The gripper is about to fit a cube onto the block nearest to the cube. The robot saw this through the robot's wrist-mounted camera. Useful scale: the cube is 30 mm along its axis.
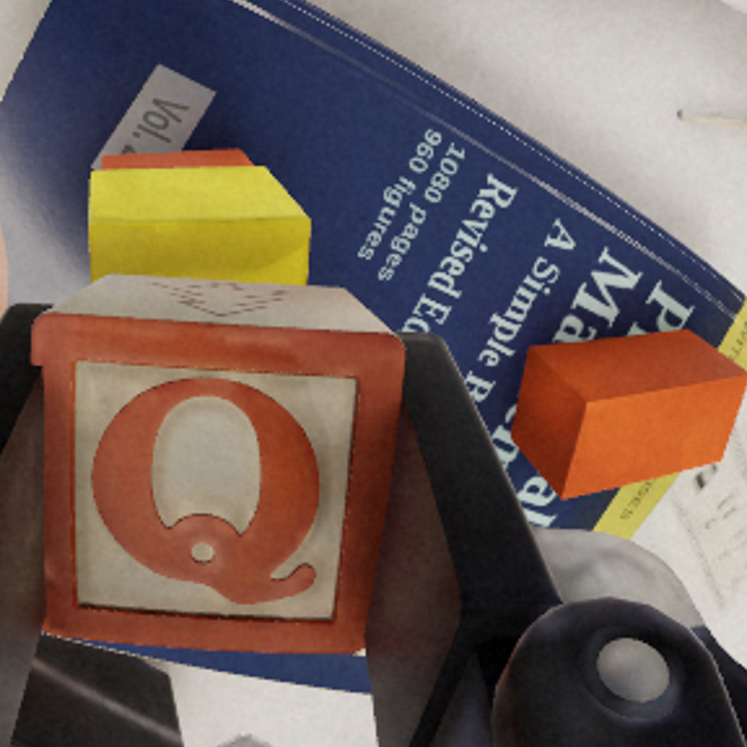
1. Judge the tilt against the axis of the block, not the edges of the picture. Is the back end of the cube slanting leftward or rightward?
It slants leftward.
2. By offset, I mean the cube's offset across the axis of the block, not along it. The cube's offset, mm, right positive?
-0.8 mm
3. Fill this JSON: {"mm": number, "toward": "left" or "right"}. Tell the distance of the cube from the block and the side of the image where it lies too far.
{"mm": 0.8, "toward": "left"}
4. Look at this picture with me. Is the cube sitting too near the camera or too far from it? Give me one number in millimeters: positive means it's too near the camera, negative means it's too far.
-2.4 mm
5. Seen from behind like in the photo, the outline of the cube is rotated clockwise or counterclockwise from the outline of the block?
clockwise
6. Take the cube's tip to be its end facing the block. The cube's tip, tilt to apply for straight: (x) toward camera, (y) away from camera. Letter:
x
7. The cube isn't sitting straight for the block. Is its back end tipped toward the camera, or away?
Toward
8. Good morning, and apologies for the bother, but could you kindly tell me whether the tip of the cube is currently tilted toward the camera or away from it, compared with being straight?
Away
